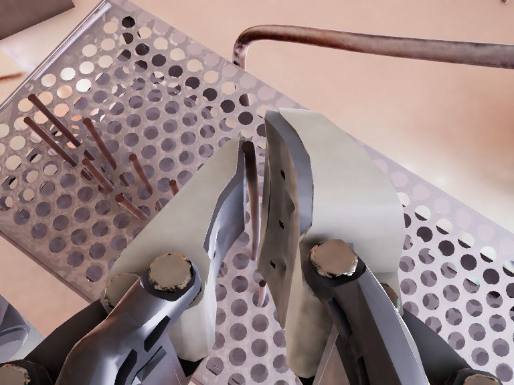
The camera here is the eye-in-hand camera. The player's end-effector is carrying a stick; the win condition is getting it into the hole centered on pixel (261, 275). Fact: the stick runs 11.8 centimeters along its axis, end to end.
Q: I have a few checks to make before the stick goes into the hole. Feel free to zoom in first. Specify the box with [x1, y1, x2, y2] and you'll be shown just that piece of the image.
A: [200, 220, 300, 320]
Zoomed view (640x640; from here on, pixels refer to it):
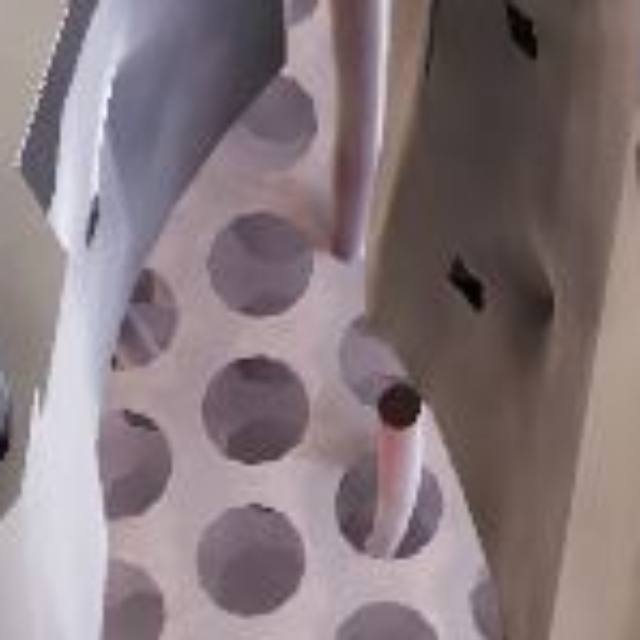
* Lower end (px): (347, 244)
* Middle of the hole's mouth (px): (391, 356)
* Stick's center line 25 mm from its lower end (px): (343, 159)
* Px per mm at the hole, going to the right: 13.5
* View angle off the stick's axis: 13°
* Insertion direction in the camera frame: [-0.01, 0.31, 0.95]
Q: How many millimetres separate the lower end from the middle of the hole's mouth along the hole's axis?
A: Unclear from nearly end-on: probably 0 to 12 mm. A look from the side would help.
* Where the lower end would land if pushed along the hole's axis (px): (347, 246)
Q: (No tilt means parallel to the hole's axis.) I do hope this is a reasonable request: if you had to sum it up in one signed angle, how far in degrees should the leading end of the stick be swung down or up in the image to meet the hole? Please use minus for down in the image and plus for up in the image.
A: +3°
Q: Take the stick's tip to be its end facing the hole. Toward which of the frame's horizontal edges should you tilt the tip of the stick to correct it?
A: Toward the top edge
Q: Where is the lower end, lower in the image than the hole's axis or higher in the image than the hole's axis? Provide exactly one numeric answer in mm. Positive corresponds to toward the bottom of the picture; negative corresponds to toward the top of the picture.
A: -8.3
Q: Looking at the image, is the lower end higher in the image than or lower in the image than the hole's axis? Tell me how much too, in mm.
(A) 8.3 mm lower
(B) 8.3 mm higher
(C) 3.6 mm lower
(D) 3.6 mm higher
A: B
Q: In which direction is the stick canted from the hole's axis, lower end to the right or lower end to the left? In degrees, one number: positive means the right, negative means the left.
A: +1
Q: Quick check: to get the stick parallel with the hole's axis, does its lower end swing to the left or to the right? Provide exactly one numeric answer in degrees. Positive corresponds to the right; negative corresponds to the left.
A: -1
